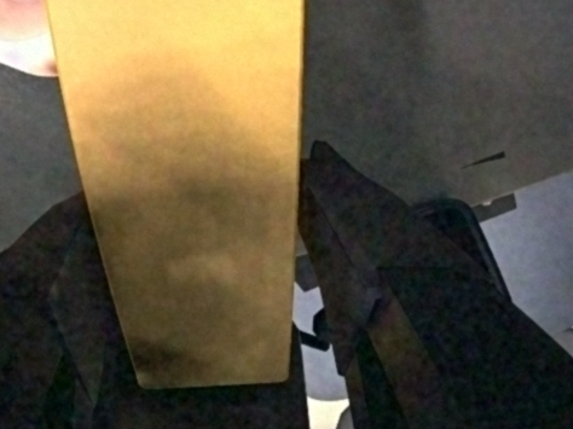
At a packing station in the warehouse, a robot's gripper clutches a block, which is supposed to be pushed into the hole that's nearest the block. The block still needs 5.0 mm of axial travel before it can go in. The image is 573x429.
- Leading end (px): [213, 367]
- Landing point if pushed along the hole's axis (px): [209, 379]
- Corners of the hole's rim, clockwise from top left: [118, 347], [255, 360], [257, 404], [112, 393]
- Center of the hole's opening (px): [186, 376]
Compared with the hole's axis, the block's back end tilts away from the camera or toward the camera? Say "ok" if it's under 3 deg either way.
Away
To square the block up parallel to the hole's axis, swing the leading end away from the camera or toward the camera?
Away
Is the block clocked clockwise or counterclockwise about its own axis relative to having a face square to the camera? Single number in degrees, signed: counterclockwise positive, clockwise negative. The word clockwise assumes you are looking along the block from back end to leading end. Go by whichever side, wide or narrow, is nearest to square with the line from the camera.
-4.8
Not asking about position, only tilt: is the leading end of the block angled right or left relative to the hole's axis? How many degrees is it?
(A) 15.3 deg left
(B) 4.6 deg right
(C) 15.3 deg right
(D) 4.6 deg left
C
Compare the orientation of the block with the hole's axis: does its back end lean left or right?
Left
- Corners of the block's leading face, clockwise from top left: [144, 352], [283, 344], [288, 382], [140, 390]
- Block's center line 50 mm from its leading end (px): [187, 122]
